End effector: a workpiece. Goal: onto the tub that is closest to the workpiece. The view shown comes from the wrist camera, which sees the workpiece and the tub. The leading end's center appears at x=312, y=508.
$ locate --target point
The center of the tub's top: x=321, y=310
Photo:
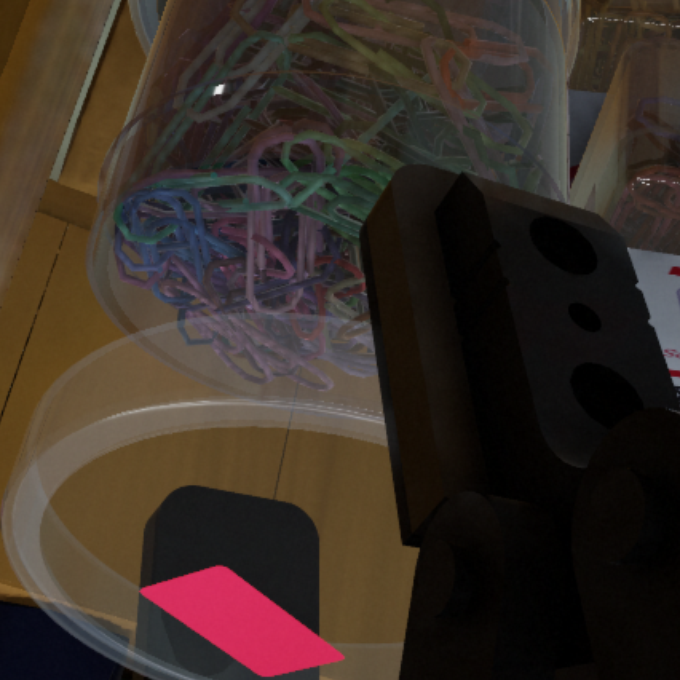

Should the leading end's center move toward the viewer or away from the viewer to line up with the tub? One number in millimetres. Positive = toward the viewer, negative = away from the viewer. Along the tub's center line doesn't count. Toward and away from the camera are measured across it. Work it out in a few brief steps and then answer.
Leading end at x=312, y=508, tub at x=321, y=310
Gap along the axis ≈ 28.3 mm
Pushed straight on, it lands at x=346, y=284
Its miss has a component of 29.4 px toward the viewer
Scale that way ≈ 4.51 px/mm
Offset = 29.4 / 4.51 = 6.5 mm
Answer: -6.5
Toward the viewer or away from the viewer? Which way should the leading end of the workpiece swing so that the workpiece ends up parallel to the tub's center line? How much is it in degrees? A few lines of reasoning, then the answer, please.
If it were straight, the workpiece would be seen about 68° from end-on
It's seen about 57° from end-on
Its tail end leans 68 - 57 = 11° toward the viewer, so its leading end points away from the viewer
Answer: 11° toward
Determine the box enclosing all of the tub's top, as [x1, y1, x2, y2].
[107, 173, 538, 411]
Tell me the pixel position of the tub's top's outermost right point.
x=536, y=344
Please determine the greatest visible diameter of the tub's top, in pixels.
440
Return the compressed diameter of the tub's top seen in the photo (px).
233
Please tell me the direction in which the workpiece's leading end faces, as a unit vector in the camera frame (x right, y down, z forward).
[0.11, -0.75, 0.65]
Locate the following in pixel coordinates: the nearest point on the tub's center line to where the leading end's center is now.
x=286, y=527
